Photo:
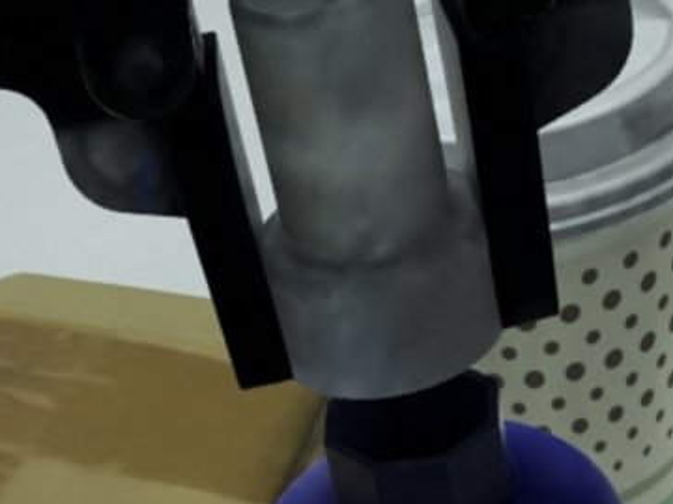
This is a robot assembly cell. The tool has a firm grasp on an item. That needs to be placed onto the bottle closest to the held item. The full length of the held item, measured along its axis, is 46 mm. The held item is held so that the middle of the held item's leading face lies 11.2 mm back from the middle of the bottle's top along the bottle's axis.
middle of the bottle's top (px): (410, 412)
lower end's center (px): (391, 328)
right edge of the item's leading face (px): (508, 301)
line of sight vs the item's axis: 56°
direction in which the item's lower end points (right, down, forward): [0.24, 0.73, 0.64]
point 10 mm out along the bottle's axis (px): (397, 347)
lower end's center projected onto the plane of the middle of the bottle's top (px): (405, 400)

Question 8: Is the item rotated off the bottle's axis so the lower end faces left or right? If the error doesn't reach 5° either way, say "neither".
neither

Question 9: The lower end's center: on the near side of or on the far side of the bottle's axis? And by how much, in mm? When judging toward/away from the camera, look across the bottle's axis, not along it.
2.7 mm to the far side

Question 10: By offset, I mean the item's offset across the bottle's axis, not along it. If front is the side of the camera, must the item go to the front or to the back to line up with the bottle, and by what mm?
To the front, 2.7 mm.
